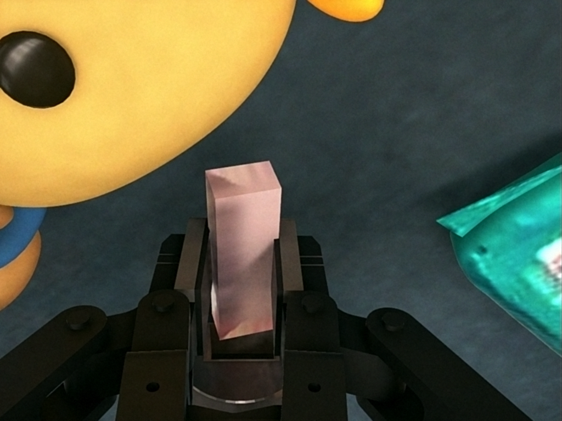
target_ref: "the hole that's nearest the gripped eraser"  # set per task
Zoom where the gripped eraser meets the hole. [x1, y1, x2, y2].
[110, 110, 380, 380]
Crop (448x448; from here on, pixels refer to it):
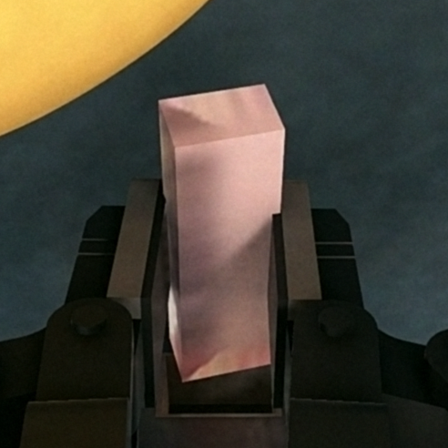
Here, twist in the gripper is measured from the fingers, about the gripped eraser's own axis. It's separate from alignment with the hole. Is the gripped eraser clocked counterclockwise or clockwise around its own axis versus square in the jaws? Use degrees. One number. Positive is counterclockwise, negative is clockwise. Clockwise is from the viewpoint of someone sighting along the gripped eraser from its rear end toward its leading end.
16.2
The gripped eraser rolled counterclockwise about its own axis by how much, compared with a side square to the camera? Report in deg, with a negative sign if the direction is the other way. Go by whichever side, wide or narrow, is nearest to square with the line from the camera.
15.8
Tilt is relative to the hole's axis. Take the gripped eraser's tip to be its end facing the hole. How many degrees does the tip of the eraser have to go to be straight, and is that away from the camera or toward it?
6.2°, toward the camera
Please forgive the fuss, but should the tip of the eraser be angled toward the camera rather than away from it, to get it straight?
Yes
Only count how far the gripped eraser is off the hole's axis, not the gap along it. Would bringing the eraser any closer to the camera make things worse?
No
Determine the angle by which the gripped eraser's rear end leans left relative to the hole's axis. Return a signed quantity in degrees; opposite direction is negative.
-1.1
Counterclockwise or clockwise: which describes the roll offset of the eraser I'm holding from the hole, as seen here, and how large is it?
Counterclockwise, 16.2°.
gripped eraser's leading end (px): (221, 352)
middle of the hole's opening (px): (219, 383)
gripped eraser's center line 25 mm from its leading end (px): (222, 277)
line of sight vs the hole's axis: 37.6°
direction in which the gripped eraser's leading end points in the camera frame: [-0.05, 0.69, 0.72]
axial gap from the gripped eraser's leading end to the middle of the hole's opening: 2.7 mm
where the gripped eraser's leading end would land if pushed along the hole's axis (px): (221, 360)
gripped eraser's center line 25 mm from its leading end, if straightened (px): (219, 266)
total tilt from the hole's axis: 6.3°
